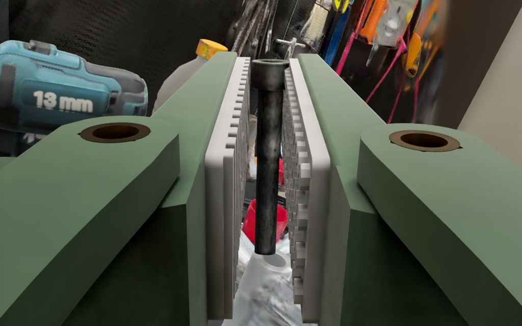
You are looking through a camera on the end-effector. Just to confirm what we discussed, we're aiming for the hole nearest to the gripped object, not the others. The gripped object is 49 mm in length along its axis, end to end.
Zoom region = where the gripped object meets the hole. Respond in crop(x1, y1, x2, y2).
crop(220, 130, 400, 310)
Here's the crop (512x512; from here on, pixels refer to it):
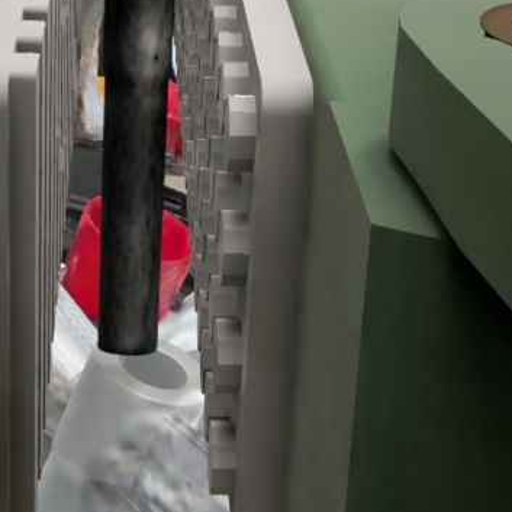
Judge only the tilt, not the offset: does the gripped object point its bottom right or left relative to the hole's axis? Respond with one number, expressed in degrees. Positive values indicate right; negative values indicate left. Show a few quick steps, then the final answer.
Bottom at [127, 350]
30 mm back along its center line: [138, 34]
If it were straight, that would be at [252, 57]
The difference has a component of 113.1 px left
At about 12.02 px/mm, that's 113.1 / 12.02 = 9.4 mm
Its tail end leans asin(9.4 / 30) = 18° that way, so its bottom points right
Answer: +18
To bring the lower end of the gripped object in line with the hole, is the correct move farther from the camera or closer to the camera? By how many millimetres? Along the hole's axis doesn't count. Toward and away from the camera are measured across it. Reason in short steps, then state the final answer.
Bottom at [127, 350], hole at [153, 366]
Gap along the axis ≈ 2.3 mm
Pushed straight in, it lands at [118, 371]
Its miss has a component of 18.8 px closer to the camera
Scale that way ≈ 5.45 px/mm
Offset = 18.8 / 5.45 = 3.4 mm
Answer: 3.4 mm farther
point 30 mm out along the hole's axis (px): [277, 83]
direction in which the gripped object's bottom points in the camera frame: [-0.03, 0.94, 0.35]
